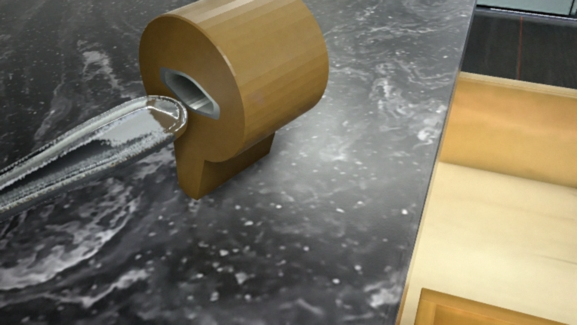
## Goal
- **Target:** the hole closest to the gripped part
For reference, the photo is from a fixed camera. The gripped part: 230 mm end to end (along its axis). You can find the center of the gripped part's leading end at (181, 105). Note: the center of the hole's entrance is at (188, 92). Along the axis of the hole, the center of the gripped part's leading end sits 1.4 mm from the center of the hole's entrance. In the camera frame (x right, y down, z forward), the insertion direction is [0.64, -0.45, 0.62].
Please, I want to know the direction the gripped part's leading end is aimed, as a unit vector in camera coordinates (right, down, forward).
[0.67, -0.44, 0.60]
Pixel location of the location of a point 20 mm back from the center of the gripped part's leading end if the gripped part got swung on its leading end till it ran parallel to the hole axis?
(126, 133)
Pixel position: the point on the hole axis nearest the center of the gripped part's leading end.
(185, 94)
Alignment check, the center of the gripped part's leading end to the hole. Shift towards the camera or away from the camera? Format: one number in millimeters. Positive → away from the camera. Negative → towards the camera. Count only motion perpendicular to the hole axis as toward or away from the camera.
-4.9
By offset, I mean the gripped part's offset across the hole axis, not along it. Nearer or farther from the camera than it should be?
farther
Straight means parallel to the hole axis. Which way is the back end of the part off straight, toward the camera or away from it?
Away from the camera, by 2°.
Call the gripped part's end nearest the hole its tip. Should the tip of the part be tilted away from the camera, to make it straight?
Yes
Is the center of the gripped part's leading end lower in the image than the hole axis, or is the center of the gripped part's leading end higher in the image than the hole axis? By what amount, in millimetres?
2.4 mm lower
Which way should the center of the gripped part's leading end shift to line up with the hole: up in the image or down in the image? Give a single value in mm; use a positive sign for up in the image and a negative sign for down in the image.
2.4
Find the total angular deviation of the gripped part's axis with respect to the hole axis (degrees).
2
